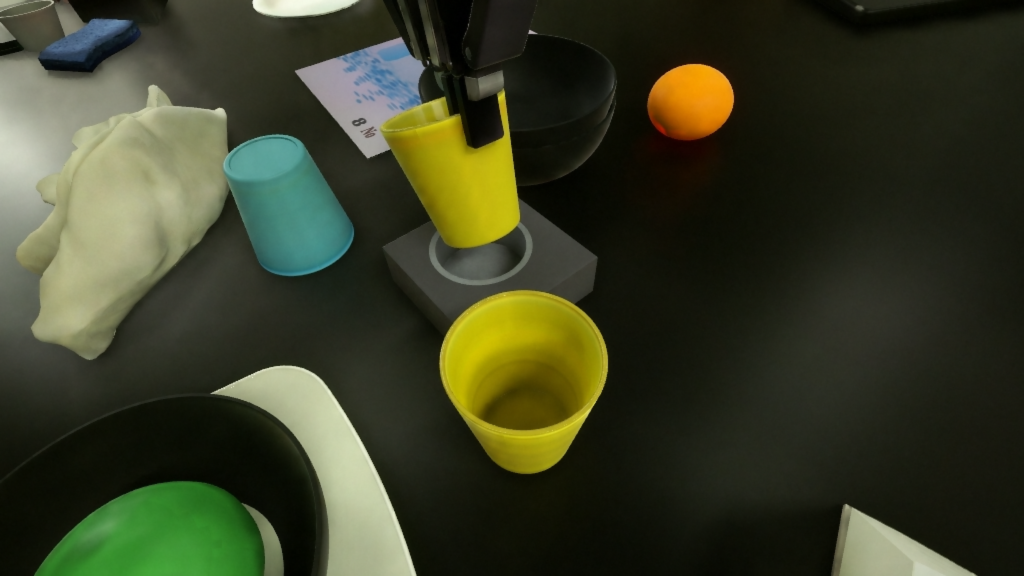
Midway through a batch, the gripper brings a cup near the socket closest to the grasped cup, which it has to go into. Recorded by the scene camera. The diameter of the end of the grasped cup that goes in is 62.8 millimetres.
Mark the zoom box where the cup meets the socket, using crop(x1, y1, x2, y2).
crop(310, 40, 620, 350)
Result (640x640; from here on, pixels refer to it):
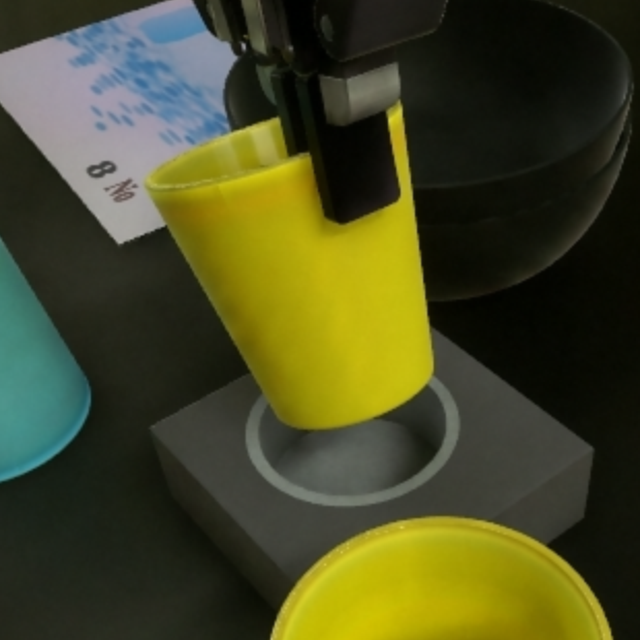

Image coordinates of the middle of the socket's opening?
[352, 424]

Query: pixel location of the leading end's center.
[355, 390]

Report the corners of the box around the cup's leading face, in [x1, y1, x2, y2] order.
[277, 352, 434, 432]

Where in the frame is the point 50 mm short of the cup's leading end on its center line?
[307, 246]

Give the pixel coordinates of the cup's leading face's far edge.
[356, 358]

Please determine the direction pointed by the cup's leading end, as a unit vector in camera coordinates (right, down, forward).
[0.26, 0.82, 0.51]

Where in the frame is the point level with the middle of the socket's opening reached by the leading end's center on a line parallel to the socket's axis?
[357, 413]

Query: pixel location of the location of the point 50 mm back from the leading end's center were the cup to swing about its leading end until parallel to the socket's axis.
[341, 265]

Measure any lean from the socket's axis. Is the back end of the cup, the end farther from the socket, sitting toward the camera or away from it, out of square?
Away from it

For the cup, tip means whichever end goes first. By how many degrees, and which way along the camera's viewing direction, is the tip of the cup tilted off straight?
20° toward the camera

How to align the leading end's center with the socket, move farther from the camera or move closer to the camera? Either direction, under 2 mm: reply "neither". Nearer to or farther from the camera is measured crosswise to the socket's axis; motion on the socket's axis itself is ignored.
Closer

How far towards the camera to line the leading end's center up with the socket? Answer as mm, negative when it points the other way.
4.9

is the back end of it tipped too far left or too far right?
left
